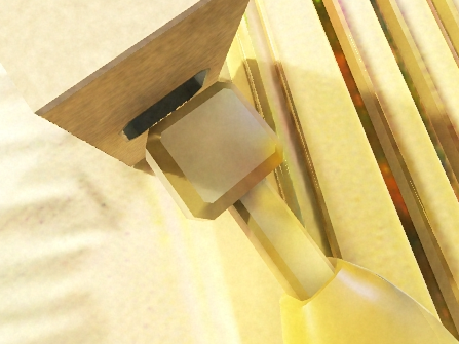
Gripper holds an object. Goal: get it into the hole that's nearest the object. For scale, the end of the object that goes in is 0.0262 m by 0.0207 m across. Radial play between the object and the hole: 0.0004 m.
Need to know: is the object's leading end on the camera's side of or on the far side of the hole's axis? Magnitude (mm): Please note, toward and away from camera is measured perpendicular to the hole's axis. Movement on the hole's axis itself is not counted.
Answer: Camera's side, 9 mm
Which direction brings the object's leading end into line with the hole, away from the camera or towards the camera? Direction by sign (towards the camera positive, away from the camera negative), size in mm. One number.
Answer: -9
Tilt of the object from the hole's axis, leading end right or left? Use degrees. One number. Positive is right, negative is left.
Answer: -0.8
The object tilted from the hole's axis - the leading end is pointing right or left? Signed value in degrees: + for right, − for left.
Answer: -0.8
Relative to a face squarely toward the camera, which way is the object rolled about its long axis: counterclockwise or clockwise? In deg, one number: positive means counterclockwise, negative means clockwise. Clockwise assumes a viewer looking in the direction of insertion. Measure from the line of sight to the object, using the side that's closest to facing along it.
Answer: -15.8
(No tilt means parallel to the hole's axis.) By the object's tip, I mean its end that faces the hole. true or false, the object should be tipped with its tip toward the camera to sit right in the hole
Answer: true
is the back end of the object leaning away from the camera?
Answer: no
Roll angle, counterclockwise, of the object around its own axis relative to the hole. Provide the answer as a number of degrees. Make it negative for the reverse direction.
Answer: -6.8
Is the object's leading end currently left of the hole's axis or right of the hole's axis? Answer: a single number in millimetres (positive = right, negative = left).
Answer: 2
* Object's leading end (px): (181, 114)
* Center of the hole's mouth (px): (165, 107)
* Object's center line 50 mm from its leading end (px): (325, 296)
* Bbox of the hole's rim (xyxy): [119, 66, 208, 141]
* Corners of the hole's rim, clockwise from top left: (119, 129), (208, 66), (201, 90), (130, 141)
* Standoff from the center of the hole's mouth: 5 mm
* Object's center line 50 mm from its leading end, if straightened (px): (320, 295)
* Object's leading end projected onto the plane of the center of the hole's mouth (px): (167, 97)
